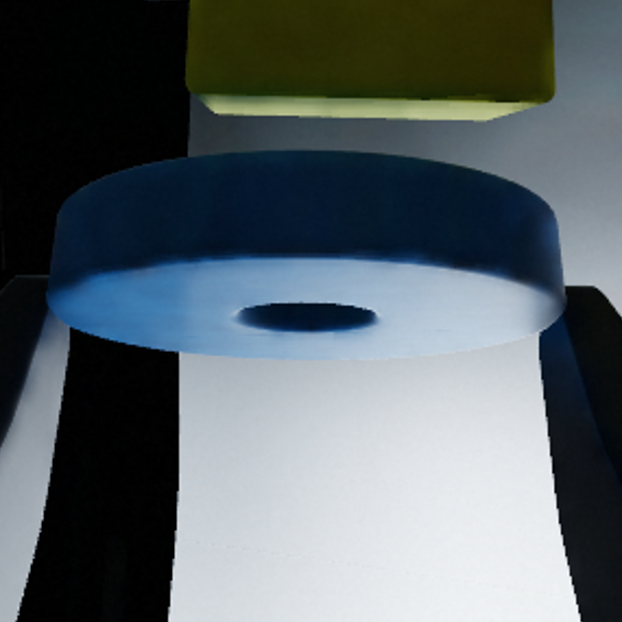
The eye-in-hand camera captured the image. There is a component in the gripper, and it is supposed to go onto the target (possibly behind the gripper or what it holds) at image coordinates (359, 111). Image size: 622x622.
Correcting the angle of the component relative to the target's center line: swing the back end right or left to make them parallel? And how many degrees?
left, 1°
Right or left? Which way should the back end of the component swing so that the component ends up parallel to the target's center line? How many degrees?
left, 1°
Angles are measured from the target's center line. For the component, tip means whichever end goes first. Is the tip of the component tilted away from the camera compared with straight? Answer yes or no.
yes
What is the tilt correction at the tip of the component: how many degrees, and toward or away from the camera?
16° toward the camera
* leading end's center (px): (307, 226)
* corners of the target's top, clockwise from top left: (181, 94), (562, 102), (491, 124), (204, 118)
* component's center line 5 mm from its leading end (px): (306, 285)
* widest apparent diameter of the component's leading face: 497 px
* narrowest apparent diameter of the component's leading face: 135 px
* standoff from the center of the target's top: 10 mm
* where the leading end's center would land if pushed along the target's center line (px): (310, 110)
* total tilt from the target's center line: 16°
